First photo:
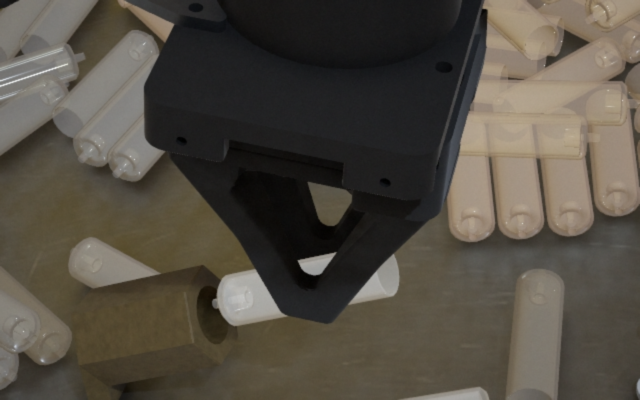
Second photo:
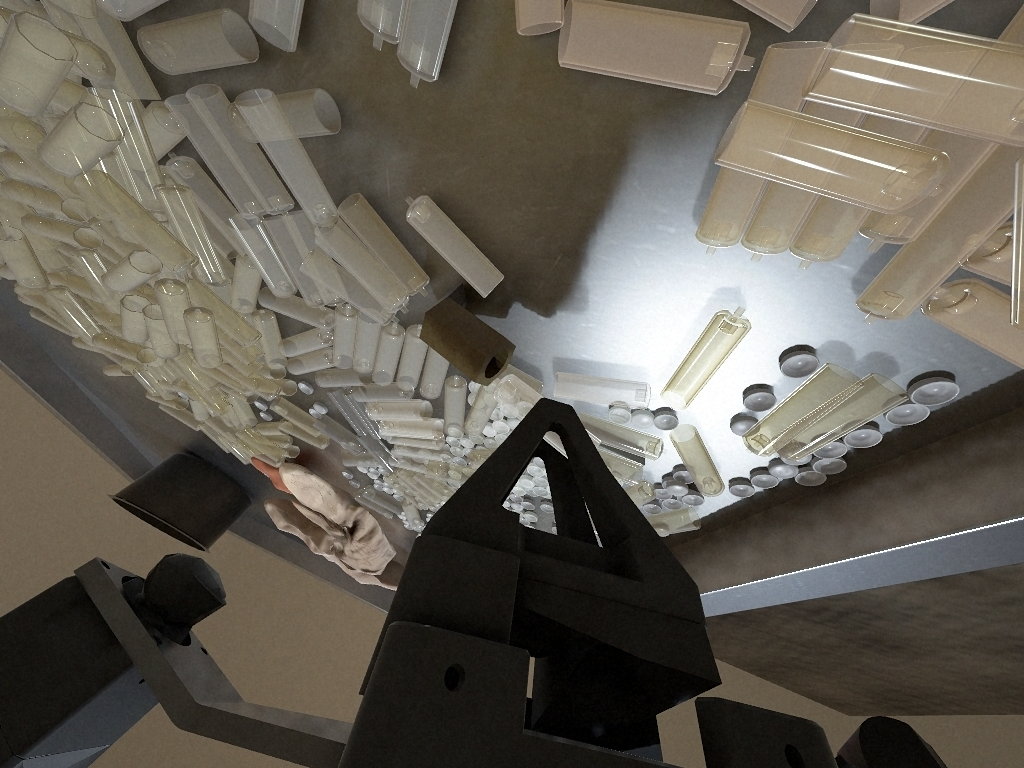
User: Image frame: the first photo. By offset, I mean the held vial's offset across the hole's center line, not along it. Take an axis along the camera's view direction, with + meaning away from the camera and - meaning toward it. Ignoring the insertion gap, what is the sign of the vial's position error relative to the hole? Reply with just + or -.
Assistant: -
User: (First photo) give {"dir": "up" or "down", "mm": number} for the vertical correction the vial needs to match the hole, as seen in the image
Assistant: {"dir": "down", "mm": 3}
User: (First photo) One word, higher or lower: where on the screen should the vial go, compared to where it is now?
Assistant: lower
